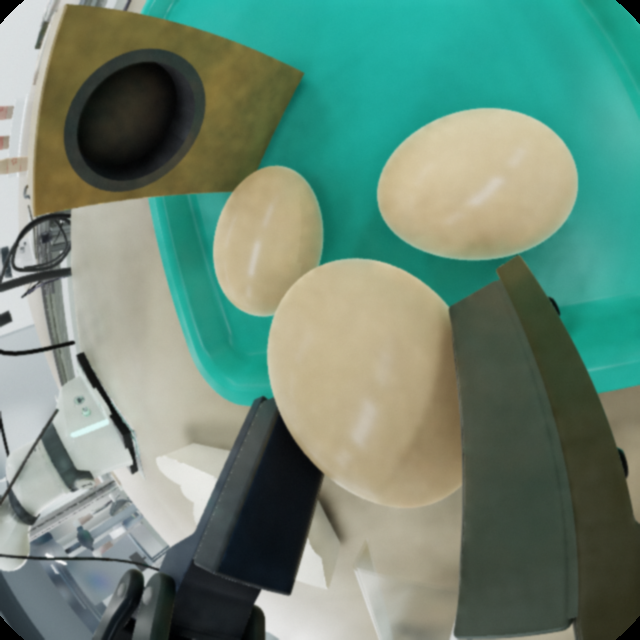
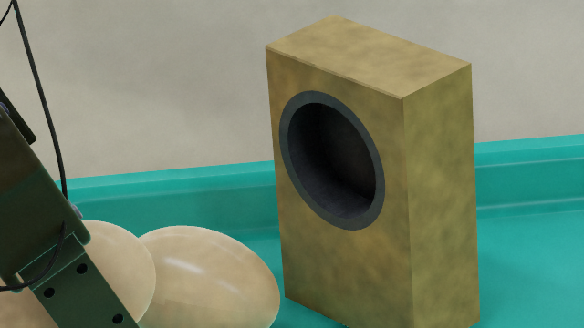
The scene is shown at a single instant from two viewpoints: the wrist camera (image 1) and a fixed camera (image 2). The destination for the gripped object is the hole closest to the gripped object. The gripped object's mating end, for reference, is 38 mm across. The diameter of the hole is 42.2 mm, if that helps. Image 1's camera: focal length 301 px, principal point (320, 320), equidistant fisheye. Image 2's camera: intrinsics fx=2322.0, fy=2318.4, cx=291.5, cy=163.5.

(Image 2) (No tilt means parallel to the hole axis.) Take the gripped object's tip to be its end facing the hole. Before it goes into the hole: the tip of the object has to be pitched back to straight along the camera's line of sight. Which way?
Away from the lens
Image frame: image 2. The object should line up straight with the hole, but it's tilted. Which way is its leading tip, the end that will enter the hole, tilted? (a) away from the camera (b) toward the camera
b
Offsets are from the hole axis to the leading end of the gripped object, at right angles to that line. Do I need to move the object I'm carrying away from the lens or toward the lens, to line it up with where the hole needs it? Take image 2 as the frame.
I need to move it toward the lens.
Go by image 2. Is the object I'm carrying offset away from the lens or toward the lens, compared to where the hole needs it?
It's offset away from the lens.
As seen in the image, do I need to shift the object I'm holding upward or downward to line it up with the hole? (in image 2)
upward
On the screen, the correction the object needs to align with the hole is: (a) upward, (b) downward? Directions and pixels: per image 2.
(a) upward
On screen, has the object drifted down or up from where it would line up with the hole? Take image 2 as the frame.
Down
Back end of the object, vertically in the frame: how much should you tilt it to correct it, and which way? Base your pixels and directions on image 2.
9°, down
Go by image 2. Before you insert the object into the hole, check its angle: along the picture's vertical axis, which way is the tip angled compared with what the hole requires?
Down
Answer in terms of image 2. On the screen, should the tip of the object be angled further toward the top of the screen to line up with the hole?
Yes
